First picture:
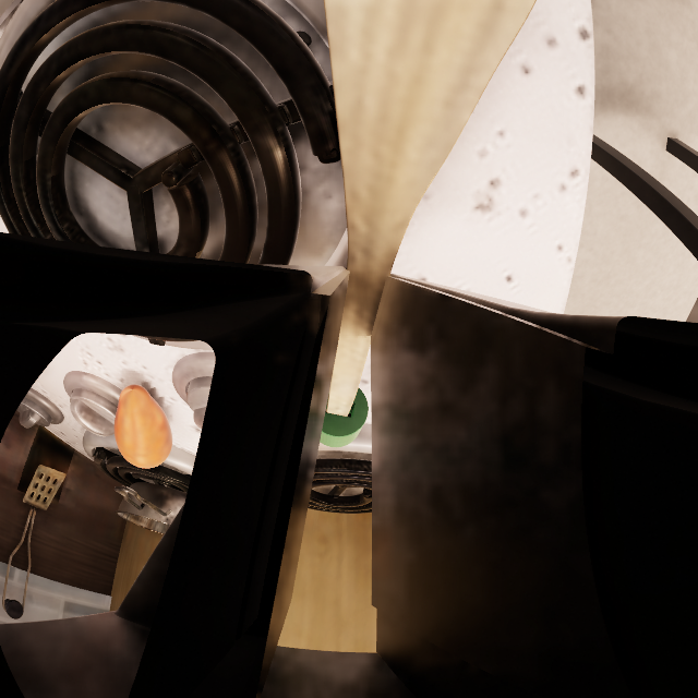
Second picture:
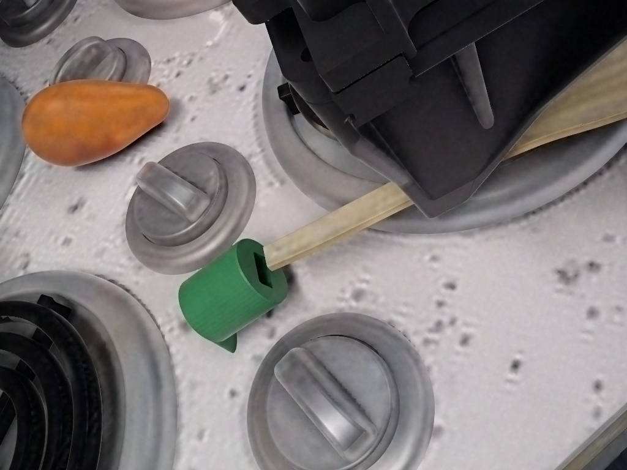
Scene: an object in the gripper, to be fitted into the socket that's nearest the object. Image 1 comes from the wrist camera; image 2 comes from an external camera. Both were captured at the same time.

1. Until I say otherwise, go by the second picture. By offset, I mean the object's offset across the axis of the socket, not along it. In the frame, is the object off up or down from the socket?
up
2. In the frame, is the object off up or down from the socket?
up
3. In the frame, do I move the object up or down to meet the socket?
down
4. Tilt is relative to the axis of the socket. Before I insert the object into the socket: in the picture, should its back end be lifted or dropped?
Lifted
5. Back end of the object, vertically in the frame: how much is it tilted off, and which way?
8°, down
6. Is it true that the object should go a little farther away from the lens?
Yes
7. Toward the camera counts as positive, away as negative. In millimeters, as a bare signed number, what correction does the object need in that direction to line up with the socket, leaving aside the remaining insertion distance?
-1.8
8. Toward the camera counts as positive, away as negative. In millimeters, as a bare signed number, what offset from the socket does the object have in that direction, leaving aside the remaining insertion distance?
1.8
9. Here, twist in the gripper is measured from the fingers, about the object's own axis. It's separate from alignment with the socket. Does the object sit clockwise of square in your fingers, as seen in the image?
Yes
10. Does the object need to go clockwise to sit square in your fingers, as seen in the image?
No
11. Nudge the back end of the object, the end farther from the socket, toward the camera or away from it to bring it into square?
Toward the camera
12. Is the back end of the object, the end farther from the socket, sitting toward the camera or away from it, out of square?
Away from it
